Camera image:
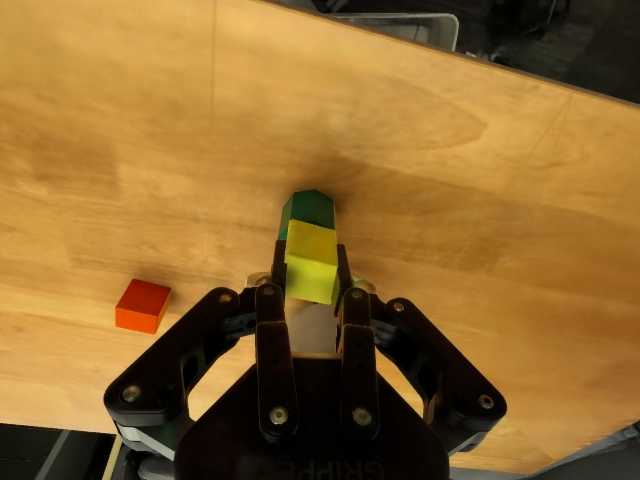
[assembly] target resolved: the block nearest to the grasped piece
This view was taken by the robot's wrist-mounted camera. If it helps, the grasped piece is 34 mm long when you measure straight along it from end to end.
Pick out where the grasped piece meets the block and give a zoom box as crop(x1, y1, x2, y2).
crop(220, 160, 380, 320)
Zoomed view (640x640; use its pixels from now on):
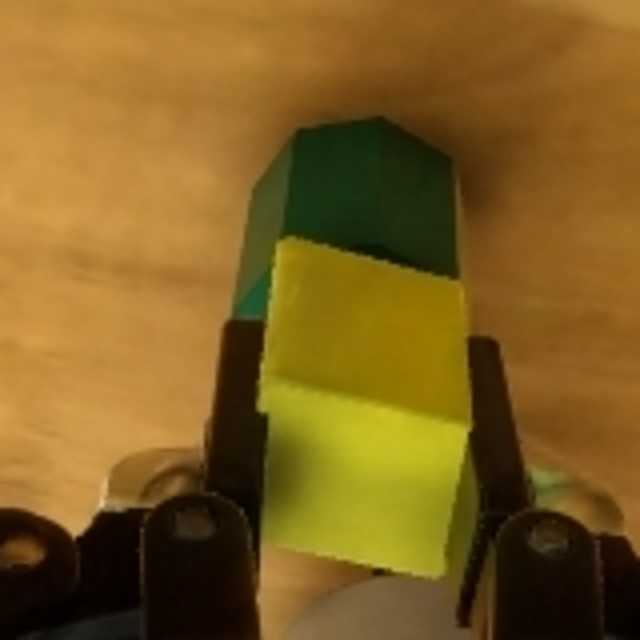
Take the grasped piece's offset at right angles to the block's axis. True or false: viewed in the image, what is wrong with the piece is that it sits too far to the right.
True
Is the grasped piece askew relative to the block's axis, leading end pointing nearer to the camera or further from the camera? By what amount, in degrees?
further, 4°
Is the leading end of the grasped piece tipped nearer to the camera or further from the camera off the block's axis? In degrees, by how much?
further, 4°
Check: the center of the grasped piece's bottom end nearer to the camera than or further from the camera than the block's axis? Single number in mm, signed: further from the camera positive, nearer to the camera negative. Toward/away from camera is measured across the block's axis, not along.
-9.1
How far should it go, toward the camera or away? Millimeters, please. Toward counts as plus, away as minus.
-9.1 mm
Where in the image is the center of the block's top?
(352, 340)
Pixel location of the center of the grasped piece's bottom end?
(363, 333)
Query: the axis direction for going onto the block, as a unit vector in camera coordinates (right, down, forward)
[0.01, -0.64, 0.77]
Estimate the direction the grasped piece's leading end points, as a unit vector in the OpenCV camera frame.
[-0.01, -0.59, 0.81]
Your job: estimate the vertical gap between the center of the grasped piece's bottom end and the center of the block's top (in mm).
8.8 mm
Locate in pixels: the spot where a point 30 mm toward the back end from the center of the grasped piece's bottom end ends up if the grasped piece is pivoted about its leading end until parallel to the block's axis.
(356, 476)
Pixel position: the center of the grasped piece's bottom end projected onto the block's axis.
(350, 377)
